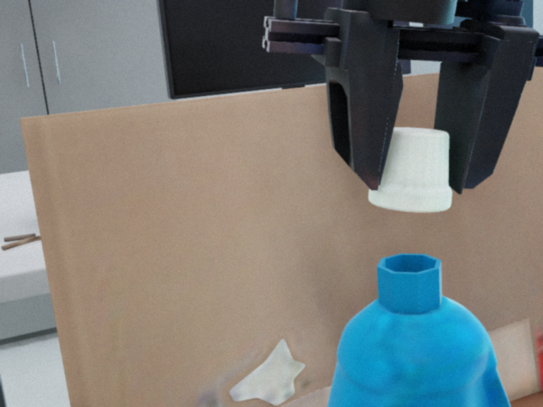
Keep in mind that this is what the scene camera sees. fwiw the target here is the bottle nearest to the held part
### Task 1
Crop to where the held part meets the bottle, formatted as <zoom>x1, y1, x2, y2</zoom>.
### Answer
<zoom>280, 90, 540, 350</zoom>
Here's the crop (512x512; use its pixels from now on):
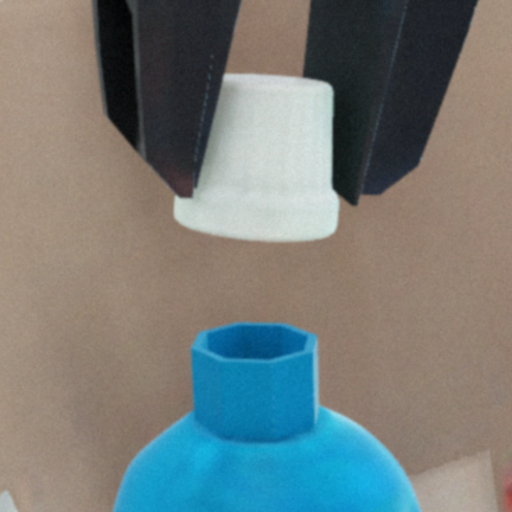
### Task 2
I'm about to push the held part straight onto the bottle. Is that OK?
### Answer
No. Tilt the held part's top 7 deg left and 3 deg to the near side, pivoting on its lower end. Move the held part 4.6 mm to the near side. Then guide it straight on.
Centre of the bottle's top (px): (254, 341)
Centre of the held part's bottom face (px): (253, 225)
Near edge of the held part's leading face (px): (254, 242)
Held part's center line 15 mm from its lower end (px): (261, 134)
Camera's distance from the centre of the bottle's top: 20.6 cm
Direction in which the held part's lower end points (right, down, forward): [-0.04, 0.98, 0.21]
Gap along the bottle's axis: 18.3 mm
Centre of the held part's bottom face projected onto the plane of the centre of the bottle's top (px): (257, 332)
